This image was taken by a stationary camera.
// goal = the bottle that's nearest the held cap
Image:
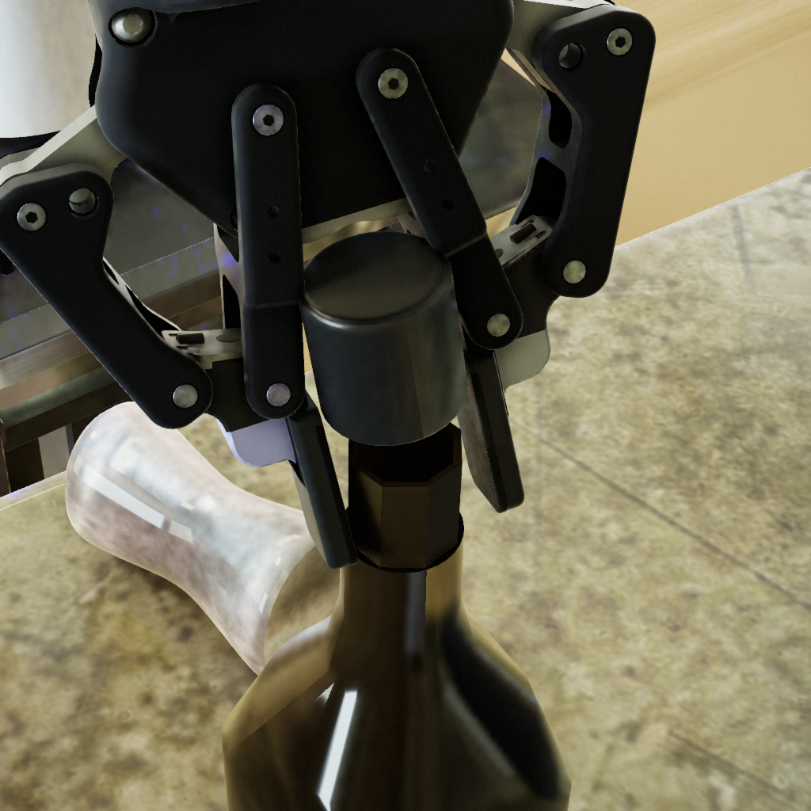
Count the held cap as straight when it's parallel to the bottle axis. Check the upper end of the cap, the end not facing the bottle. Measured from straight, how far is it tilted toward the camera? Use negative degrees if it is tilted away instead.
-2°
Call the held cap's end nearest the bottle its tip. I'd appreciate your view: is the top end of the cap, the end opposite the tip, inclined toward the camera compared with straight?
No
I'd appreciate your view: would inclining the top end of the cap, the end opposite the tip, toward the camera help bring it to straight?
Yes
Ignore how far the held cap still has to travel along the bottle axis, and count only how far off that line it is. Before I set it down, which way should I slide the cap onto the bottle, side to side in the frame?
Right
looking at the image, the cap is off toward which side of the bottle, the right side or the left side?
the left side
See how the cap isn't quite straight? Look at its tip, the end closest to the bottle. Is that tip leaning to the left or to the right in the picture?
Right
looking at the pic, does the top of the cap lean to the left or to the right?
left
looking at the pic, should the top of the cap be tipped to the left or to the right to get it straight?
right
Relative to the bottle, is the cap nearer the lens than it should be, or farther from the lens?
Farther
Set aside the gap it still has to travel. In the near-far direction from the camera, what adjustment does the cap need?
Move it nearer the camera.
